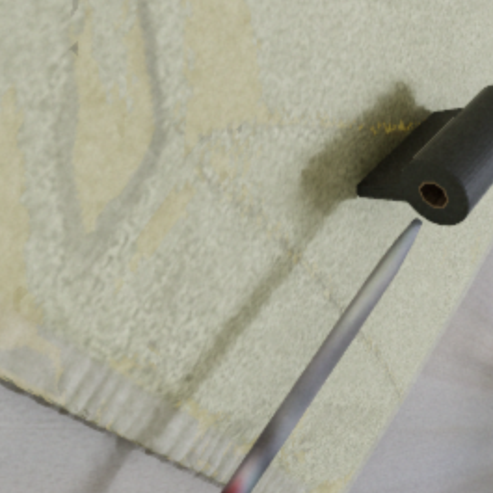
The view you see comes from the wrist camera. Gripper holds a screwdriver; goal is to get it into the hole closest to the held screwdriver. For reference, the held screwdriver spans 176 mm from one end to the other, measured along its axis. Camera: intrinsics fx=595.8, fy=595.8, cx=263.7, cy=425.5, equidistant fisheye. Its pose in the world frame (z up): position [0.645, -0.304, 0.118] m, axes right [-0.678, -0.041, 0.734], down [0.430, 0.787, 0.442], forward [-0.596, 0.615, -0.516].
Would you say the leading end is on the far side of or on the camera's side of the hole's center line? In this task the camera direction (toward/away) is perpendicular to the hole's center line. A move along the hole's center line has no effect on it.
Far side
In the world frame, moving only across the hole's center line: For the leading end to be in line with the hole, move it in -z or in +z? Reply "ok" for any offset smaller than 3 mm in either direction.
+z
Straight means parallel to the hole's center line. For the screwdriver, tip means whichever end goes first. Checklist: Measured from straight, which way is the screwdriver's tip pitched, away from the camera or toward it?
The tip is pitched 4.7° toward the camera.
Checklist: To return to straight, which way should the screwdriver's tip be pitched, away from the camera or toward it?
The tip should be pitched 4.7° away from the camera.
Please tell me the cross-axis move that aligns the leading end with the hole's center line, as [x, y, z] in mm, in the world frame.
[4.0, -8.1, 4.1]
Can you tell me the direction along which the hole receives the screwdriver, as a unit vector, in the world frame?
[-0.89, -0.45, 0.00]
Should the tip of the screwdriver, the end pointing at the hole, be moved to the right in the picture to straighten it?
Yes
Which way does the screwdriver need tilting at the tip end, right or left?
Right
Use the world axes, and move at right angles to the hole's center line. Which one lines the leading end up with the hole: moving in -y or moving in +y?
-y
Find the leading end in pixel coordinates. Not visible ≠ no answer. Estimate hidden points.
[418, 220]
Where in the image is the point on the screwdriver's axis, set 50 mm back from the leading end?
[323, 359]
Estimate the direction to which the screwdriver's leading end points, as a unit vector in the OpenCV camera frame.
[0.56, -0.81, 0.17]
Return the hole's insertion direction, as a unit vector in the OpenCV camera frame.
[0.62, -0.74, 0.26]
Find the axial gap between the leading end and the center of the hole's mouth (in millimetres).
2.4 mm
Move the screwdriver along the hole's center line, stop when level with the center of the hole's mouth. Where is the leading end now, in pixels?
[423, 215]
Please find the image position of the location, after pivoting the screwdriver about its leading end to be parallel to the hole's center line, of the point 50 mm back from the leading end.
[312, 342]
